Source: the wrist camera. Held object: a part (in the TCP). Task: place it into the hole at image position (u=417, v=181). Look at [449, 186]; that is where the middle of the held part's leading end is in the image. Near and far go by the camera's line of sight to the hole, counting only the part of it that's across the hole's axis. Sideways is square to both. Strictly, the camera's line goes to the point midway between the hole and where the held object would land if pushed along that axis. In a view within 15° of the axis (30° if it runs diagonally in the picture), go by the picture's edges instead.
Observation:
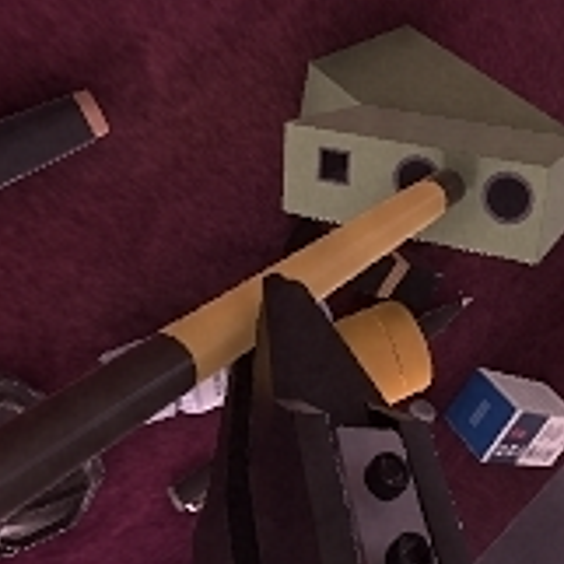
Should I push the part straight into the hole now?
No. Swing the part's back end 5 deg toward the camera, pivoting on its leading end. Move the part 4.6 mm up in the image and 7.2 mm away from the camera. Then guide it straight in.
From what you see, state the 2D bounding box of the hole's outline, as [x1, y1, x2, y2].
[398, 160, 437, 202]
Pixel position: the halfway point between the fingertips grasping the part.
[267, 281]
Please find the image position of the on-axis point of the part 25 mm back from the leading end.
[401, 216]
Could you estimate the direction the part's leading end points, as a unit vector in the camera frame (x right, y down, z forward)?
[0.41, -0.31, 0.86]
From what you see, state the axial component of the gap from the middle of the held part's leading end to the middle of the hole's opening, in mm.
0.6 mm
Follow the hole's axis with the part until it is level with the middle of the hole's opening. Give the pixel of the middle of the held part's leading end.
[450, 185]
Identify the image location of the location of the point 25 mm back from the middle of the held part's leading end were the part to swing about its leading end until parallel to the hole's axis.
[408, 209]
